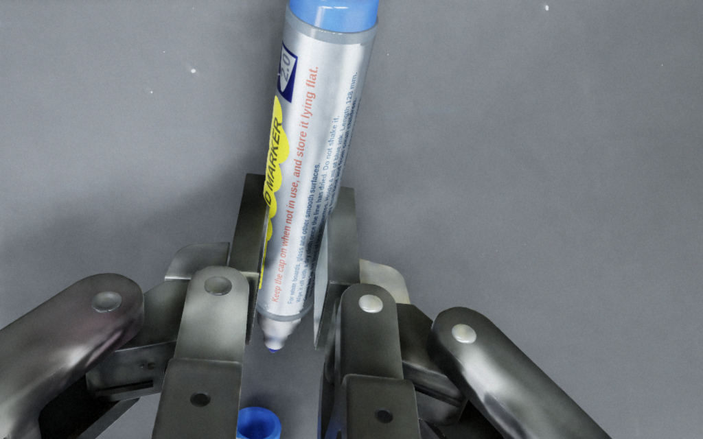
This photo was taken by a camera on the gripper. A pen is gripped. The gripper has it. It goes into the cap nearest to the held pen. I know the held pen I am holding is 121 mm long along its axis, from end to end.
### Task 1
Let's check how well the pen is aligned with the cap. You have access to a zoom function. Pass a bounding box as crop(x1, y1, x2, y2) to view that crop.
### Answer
crop(150, 229, 360, 439)
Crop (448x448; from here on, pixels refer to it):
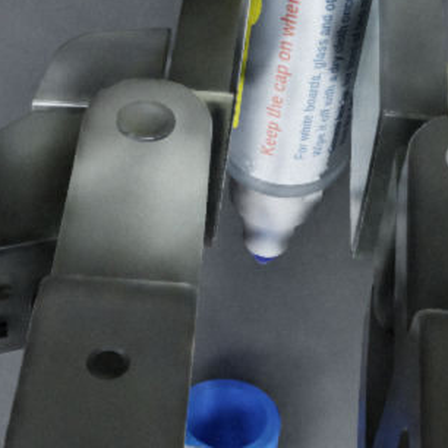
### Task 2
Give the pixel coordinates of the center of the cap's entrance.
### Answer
(226, 417)
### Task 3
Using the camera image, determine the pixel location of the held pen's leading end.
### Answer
(262, 260)
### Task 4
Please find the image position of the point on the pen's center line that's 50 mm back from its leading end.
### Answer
(303, 29)
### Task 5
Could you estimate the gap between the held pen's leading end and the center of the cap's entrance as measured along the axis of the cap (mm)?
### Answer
31.9 mm
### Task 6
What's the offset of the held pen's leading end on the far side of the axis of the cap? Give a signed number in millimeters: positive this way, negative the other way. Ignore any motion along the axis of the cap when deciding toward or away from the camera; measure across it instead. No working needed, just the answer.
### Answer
-0.1
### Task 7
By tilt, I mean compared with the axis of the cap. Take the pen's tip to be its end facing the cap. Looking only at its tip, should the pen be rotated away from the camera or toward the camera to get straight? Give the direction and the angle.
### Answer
Toward the camera, 17.7°
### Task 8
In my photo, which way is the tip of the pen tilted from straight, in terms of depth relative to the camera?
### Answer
Away from the camera
